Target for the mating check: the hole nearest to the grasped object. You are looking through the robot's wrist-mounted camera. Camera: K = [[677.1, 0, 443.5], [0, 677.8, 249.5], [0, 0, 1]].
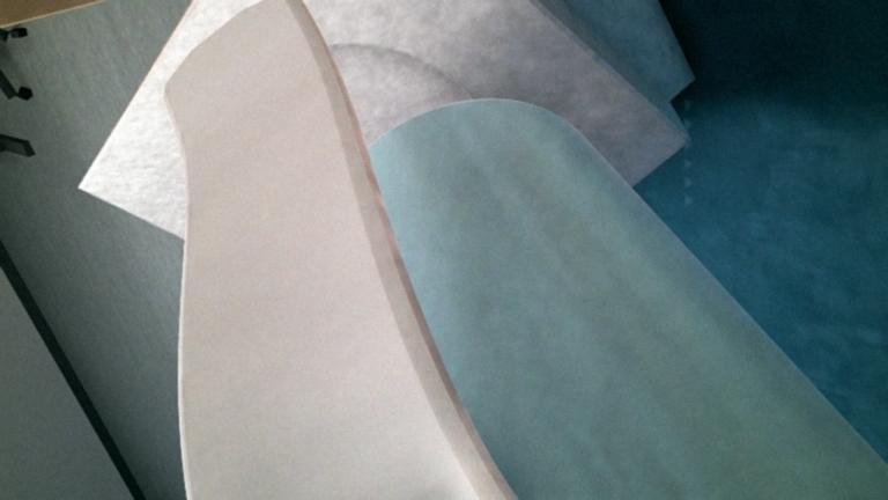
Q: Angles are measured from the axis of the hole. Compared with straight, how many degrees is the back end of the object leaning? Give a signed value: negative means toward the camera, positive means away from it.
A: -2°
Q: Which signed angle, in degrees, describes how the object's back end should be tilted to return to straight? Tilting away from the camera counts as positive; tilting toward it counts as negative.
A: +2°
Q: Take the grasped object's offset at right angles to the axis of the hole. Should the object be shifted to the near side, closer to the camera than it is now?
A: No
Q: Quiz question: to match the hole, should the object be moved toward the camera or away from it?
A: Away from it
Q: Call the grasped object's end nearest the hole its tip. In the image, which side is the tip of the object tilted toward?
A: Left
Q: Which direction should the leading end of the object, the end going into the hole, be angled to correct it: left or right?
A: right
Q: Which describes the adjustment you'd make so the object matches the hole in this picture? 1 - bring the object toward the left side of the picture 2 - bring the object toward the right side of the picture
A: 1
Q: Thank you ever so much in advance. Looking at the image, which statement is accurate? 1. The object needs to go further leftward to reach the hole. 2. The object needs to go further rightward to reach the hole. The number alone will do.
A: 1
